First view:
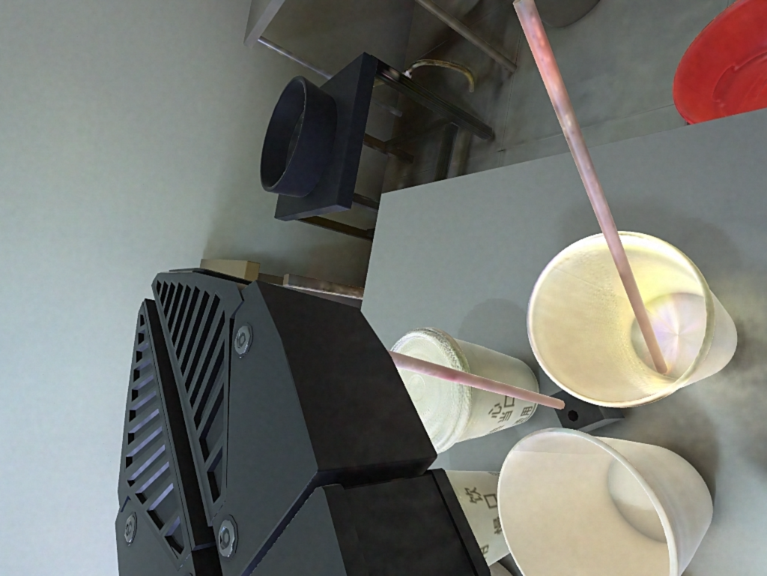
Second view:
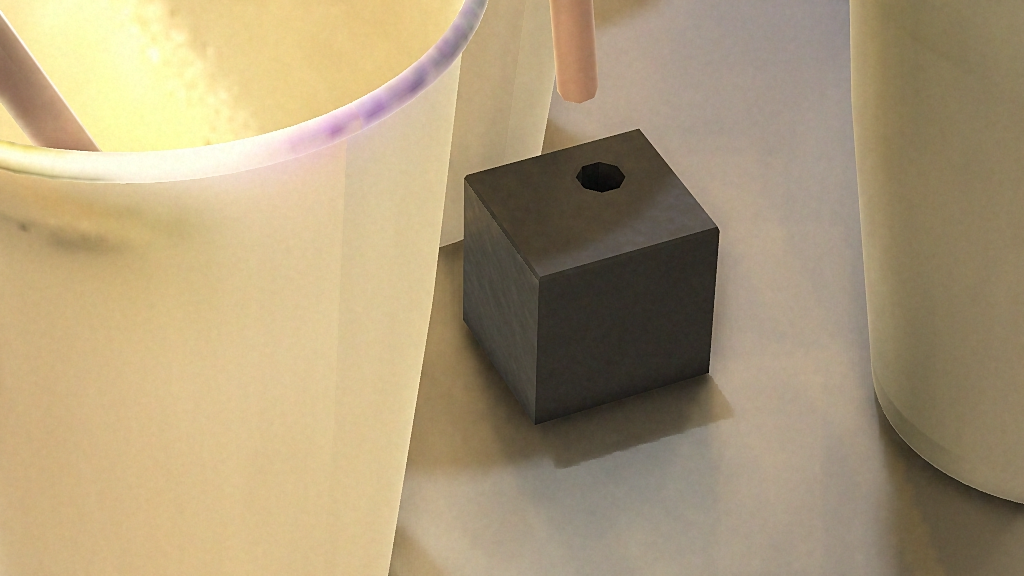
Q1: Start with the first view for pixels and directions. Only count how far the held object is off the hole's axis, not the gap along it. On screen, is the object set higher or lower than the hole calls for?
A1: higher
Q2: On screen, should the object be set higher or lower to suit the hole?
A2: lower
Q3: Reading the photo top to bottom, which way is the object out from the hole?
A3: Toward the top
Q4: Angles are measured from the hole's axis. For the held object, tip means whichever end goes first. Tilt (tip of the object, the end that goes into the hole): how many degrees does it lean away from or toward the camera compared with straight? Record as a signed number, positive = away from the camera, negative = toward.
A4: 6°
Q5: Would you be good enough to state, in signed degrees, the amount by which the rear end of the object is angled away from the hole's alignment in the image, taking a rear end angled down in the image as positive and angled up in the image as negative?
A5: -7°
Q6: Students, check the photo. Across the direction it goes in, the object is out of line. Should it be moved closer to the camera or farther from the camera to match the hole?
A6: Farther
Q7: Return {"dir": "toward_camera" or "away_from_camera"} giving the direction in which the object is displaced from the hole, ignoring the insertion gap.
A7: {"dir": "toward_camera"}
